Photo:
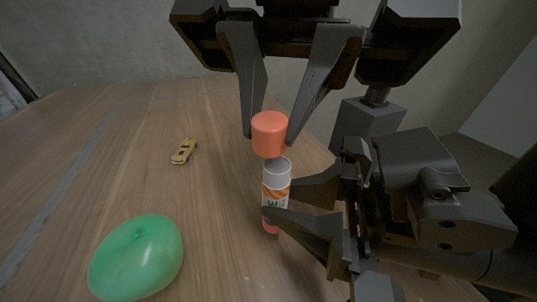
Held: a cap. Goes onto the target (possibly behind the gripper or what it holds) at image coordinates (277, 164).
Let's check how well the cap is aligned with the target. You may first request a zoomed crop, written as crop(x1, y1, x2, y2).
crop(200, 90, 300, 190)
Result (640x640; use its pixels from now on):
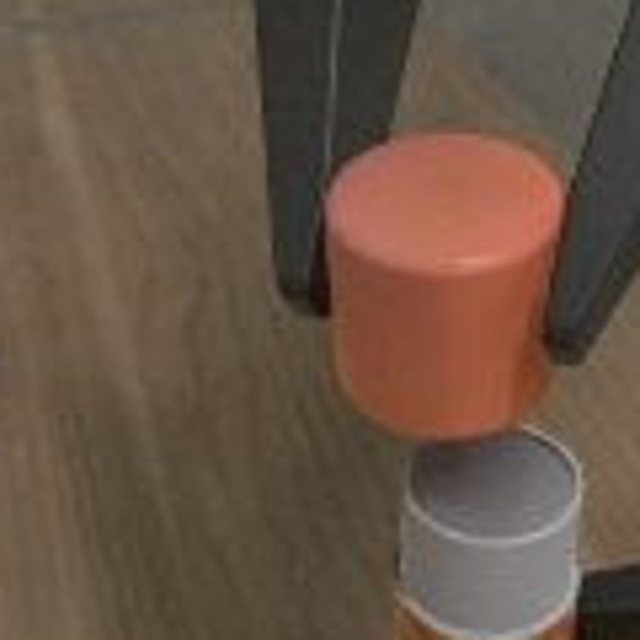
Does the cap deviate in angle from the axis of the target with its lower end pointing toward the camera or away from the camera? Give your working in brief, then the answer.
If it were straight, the cap would be seen about 53° from end-on
It's seen about 48° from end-on
Its rear end leans 53 - 48 = 5° toward the camera, so its lower end points away from the camera
So: away
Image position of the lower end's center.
[446, 360]
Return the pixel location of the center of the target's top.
[491, 476]
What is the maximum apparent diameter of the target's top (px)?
184 px
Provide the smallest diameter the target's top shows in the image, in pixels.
125 px
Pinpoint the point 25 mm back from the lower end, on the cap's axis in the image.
[444, 190]
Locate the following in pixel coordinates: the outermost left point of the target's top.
[399, 473]
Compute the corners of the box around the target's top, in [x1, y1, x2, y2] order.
[400, 418, 583, 544]
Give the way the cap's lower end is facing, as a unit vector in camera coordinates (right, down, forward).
[0.02, 0.72, 0.69]
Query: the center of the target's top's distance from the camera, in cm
14.7 cm
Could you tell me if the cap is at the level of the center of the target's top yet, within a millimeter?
no
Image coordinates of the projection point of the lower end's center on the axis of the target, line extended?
[497, 371]
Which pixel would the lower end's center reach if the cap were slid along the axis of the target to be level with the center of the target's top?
[444, 465]
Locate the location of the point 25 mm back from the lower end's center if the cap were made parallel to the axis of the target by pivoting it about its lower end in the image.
[450, 179]
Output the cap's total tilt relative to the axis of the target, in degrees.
6°
